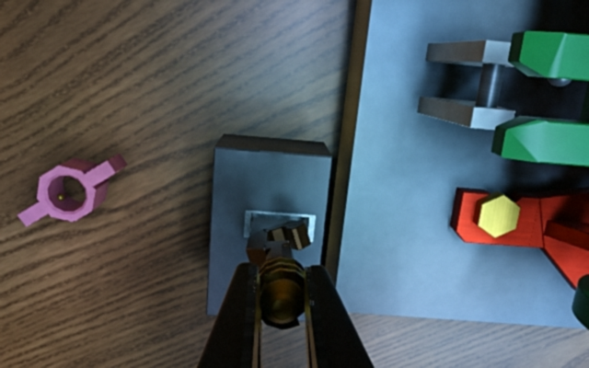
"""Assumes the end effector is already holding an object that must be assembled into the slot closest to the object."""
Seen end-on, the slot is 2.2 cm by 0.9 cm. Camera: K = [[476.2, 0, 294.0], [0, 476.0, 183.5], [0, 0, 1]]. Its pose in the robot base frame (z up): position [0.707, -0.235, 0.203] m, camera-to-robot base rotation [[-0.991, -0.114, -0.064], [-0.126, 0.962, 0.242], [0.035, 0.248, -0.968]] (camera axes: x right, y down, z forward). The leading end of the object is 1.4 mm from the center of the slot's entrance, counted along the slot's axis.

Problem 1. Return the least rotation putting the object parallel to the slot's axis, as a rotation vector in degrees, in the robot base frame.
[-8, -1, 0]

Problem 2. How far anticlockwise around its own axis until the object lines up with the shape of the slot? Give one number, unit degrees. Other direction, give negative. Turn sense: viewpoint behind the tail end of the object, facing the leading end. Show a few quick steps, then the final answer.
Across its leading end, its midline runs from x=261, y=240 to x=297, y=229
Matched to the slot, that would run from x=260, y=233 to x=297, y=236
So it's rolled about 22° anticlockwise
=> -22

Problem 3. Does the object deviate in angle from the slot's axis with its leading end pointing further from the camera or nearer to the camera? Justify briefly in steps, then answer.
Leading end at x=279, y=235
50 mm back along its center line: x=280, y=275
If it were straight, that would be at x=280, y=299
The difference has a component of 23.5 px nearer to the camera
At about 3.36 px/mm, that's 23.5 / 3.36 = 7.0 mm
Its tail end leans asin(7.0 / 50) = 8° that way, so its leading end points further from the camera
=> Further

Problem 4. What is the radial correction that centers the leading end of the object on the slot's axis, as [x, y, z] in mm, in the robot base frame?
[0.3, -3.0, 0.0]

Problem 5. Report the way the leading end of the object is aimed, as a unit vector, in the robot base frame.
[-0.01, 0.14, -0.99]

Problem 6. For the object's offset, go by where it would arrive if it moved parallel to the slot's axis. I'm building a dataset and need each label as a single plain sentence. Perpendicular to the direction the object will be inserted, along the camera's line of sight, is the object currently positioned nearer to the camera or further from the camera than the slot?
It is positioned further from the camera.

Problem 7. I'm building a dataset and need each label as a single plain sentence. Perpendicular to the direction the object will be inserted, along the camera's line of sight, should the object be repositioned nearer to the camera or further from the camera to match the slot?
It should be repositioned nearer to the camera.

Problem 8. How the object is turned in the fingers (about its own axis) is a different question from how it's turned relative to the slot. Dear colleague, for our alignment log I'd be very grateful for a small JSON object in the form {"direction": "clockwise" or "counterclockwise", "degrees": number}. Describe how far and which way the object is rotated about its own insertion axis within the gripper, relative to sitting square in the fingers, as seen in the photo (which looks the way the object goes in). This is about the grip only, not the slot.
{"direction": "counterclockwise", "degrees": 15}

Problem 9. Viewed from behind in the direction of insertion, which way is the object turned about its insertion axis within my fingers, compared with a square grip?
Anticlockwise

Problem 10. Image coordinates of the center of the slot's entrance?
x=279, y=226

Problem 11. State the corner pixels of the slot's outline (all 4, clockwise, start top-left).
x=251, y=212, x=309, y=217, x=307, y=239, x=249, y=235

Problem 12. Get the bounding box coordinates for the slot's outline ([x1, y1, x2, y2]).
[249, 212, 309, 239]

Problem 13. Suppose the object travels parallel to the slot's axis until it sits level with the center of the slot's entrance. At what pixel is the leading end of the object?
x=279, y=233

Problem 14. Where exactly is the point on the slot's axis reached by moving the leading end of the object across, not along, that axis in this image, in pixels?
x=279, y=227
